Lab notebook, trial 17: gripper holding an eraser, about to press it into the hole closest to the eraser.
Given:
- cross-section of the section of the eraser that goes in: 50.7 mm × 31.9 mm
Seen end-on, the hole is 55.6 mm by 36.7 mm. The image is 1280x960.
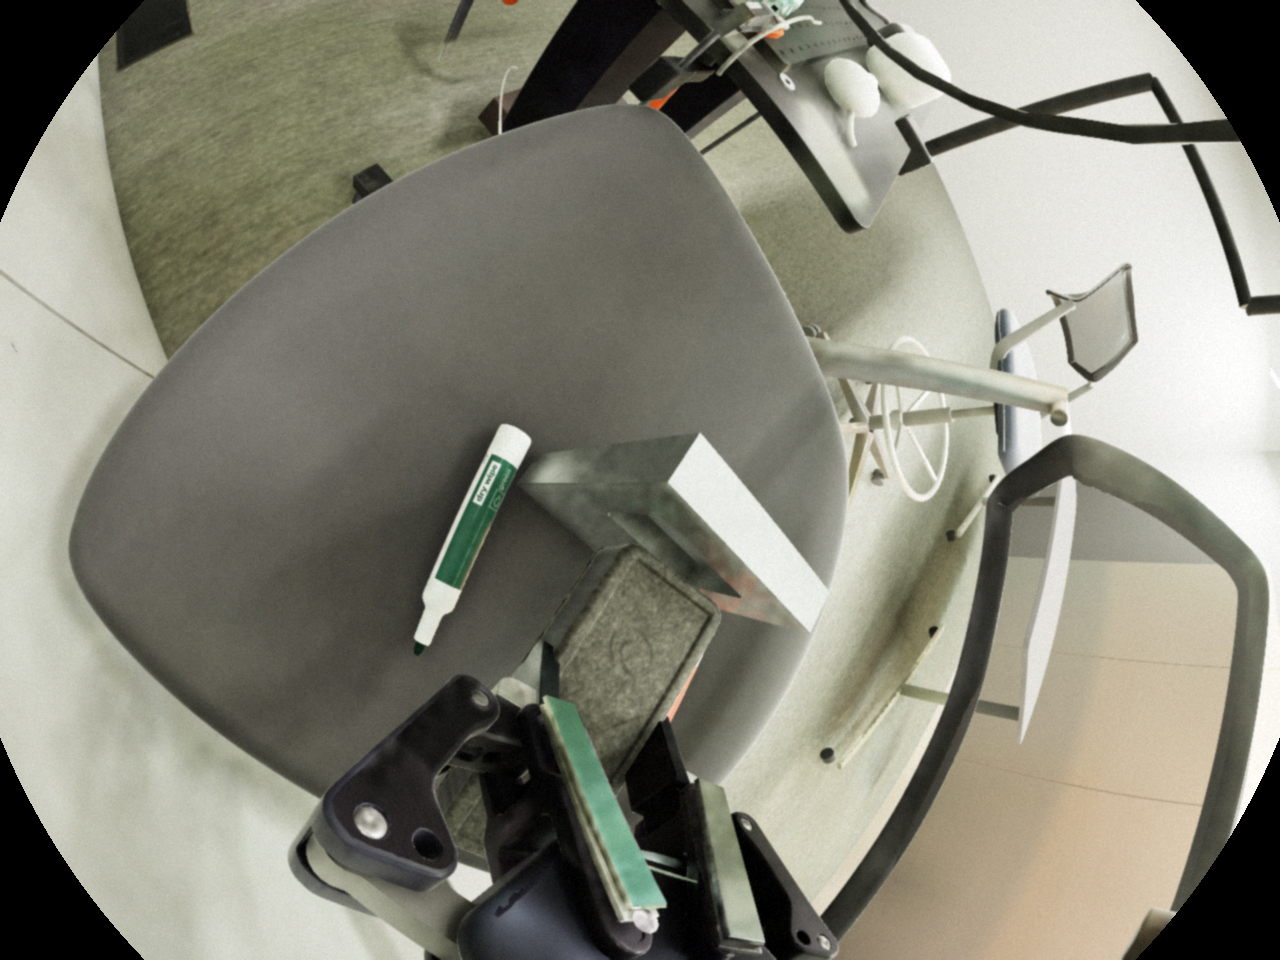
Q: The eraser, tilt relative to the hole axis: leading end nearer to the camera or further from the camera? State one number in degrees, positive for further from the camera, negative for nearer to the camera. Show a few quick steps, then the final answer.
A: If it were straight, the eraser would be seen about 77° from end-on
It's seen about 75° from end-on
Its tail end leans 77 - 75 = 2° nearer to the camera, so its leading end points further from the camera
So: +2

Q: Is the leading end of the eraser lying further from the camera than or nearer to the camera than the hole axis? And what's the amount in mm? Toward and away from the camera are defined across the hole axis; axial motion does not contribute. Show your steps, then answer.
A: Leading end at (663, 574), hole at (674, 556)
Gap along the axis ≈ 8.5 mm
Pushed straight in, it lands at (674, 557)
Its miss has a component of 1.1 px further from the camera
Scale that way ≈ 0.69 px/mm
Offset = 1.1 / 0.69 = 1.6 mm
So: Further, 1.6 mm

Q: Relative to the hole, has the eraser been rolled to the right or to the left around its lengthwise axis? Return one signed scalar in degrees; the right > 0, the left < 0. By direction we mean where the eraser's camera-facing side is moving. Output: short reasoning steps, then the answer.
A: Across its leading end, its midline runs from (620, 541) to (701, 604)
Matched to the hole, that would run from (626, 541) to (695, 603)
So it's rolled about 11° to the left
So: -11

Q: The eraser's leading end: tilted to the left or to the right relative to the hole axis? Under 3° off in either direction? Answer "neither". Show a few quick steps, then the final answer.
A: Leading end at (663, 574)
50 mm back along its center line: (595, 684)
If it were straight, that would be at (593, 683)
The difference has a component of 2.6 px to the right
At about 2.7 px/mm, that's 2.6 / 2.7 = 1.0 mm
Its tail end leans asin(1.0 / 50) = 1° that way, so its leading end points to the left
So: neither
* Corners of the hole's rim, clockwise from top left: (603, 511), (659, 516), (745, 599), (686, 585)
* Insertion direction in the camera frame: [0.53, -0.77, 0.36]
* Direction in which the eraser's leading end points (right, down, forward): [0.51, -0.77, 0.39]
